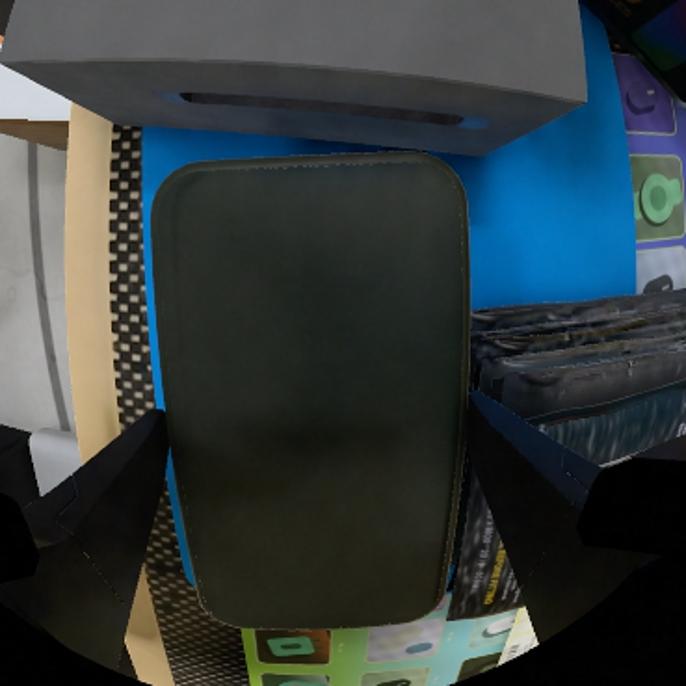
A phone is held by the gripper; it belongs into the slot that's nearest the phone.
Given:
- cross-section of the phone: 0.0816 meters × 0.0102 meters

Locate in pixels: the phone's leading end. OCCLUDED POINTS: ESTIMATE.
[306, 156]
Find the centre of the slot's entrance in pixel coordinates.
[320, 106]
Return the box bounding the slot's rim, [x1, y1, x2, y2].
[181, 92, 463, 125]
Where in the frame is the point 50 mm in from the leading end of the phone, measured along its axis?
[314, 351]
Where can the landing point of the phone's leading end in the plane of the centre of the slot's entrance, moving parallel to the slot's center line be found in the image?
[312, 94]
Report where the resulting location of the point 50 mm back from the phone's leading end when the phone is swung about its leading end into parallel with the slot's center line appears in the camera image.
[286, 351]
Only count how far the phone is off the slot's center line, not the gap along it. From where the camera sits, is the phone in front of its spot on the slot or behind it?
in front
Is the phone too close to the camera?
Yes.
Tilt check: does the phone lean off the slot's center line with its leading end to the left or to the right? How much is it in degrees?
left, 8.2°
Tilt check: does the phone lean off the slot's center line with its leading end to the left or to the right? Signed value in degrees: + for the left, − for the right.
+8.2
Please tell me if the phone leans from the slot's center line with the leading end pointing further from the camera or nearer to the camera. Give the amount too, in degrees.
nearer, 1.1°
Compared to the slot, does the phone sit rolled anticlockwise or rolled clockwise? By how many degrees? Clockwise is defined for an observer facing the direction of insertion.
clockwise, 1.7°
